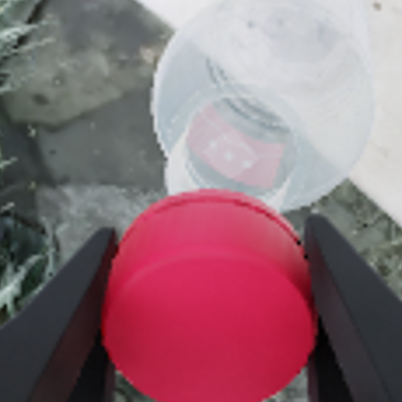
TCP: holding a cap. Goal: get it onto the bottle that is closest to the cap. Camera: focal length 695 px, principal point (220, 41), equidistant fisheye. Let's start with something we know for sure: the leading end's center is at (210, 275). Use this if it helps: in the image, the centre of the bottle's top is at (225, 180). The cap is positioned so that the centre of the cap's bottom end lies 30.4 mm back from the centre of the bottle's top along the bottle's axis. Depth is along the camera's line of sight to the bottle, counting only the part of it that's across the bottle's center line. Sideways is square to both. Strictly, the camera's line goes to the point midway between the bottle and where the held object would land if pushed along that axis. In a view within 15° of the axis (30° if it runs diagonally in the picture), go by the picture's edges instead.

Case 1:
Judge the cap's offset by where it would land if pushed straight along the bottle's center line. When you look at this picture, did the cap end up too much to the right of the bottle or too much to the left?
right

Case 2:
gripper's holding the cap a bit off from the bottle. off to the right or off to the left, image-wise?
to the right

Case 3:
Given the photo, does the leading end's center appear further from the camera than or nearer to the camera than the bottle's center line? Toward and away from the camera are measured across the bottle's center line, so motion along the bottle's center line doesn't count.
further

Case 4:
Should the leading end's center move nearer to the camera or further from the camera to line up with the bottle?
nearer

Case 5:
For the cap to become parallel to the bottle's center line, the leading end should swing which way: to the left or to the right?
right

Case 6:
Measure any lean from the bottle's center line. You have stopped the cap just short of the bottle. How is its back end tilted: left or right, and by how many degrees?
Right, 10°

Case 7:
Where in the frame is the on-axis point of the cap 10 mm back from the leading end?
(209, 308)

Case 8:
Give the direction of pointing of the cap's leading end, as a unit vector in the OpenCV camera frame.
[0.00, -0.21, 0.98]

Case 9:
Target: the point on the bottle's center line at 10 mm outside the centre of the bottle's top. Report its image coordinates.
(215, 200)

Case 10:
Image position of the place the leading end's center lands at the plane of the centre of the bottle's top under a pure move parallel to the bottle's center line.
(241, 201)

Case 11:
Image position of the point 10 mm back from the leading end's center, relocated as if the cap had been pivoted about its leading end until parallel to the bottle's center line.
(197, 307)
